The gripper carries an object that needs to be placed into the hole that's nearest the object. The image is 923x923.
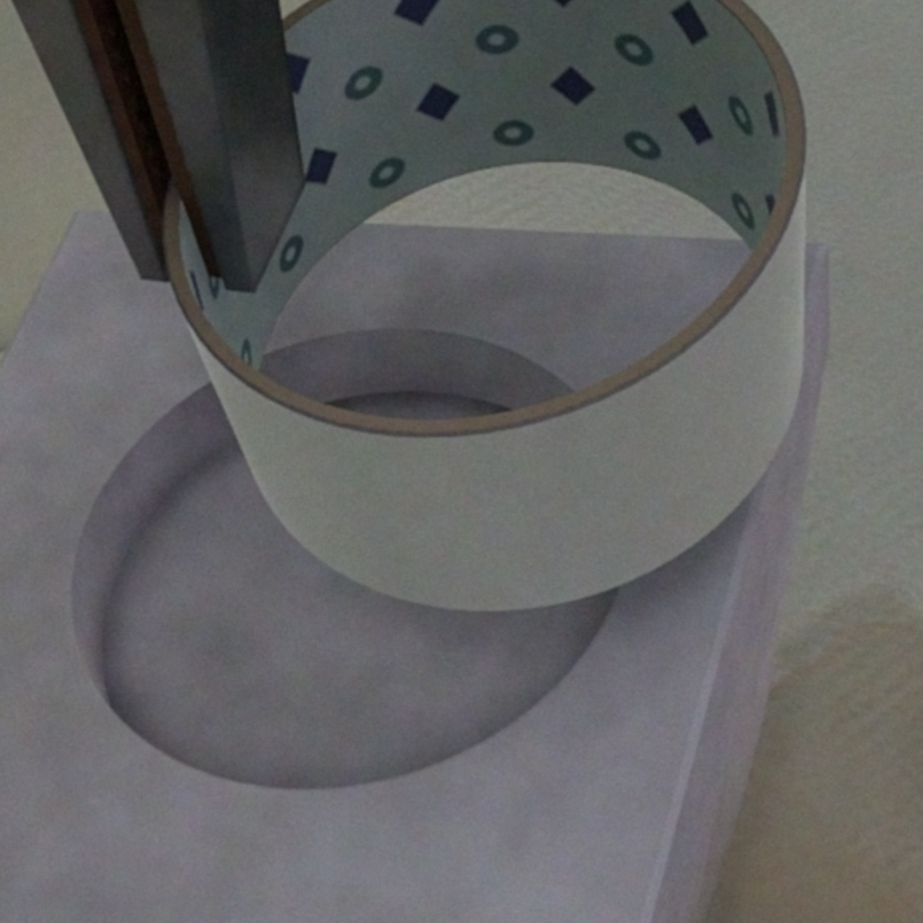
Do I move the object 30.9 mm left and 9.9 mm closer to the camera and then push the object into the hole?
Not yet. Swing the object's rear end 7° farther from the camera, pivoting on its leading end. Then make that move, and push it straight in.

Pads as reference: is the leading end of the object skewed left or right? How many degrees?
0°

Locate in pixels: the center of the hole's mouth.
(339, 541)

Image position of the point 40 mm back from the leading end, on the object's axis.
(472, 188)

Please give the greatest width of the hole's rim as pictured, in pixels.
574 px

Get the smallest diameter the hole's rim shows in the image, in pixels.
441 px

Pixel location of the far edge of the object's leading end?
(445, 168)

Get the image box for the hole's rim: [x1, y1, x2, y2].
[71, 329, 631, 789]

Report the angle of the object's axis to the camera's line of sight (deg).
36°

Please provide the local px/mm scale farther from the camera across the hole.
5.1

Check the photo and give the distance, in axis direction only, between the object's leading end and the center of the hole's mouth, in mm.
15.7 mm

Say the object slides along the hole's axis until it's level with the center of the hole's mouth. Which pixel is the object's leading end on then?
(524, 436)

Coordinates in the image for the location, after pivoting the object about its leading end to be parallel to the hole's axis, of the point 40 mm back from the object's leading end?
(466, 163)

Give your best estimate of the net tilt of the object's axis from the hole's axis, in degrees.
7°
